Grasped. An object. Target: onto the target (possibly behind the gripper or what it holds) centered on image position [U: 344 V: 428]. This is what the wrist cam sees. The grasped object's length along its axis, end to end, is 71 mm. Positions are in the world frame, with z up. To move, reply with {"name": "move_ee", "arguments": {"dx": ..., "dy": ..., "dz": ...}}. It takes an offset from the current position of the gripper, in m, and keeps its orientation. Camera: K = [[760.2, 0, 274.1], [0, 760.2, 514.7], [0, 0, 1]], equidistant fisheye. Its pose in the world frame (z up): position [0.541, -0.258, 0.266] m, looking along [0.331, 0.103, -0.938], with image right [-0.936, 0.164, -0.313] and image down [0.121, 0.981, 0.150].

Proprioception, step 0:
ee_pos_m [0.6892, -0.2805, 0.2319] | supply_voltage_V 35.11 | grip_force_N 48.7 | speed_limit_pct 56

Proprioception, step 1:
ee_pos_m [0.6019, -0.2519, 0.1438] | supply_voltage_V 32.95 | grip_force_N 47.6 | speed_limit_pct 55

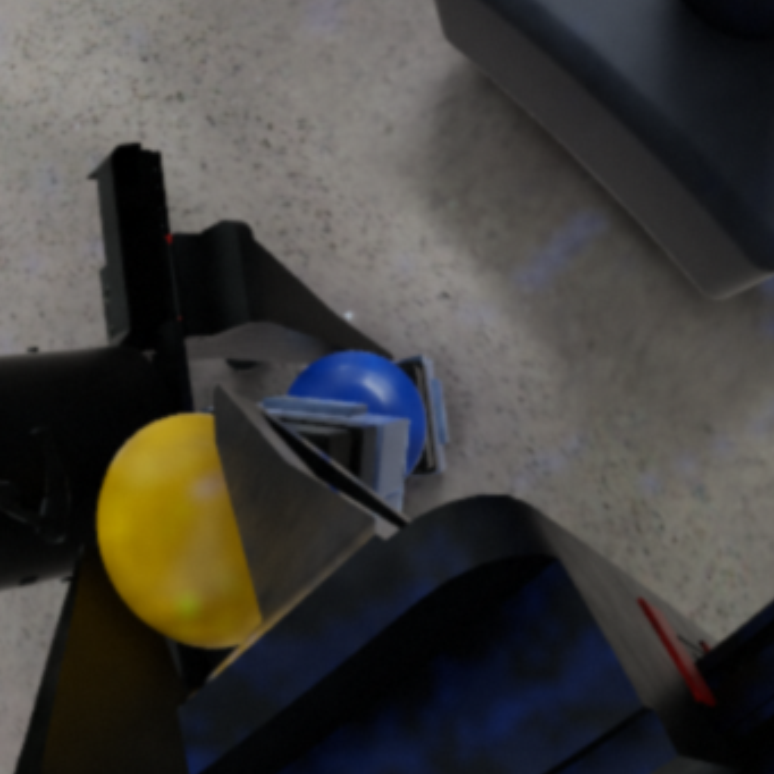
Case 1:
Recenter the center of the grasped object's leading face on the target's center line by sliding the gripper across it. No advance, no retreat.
{"name": "move_ee", "arguments": {"dx": -0.0028, "dy": -0.0126, "dz": 0.0000}}
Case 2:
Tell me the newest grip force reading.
47.6 N
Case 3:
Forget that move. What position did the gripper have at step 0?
[0.6892, -0.2805, 0.2319]
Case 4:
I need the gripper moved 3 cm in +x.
{"name": "move_ee", "arguments": {"dx": 0.0300, "dy": 0.0000, "dz": 0.0000}}
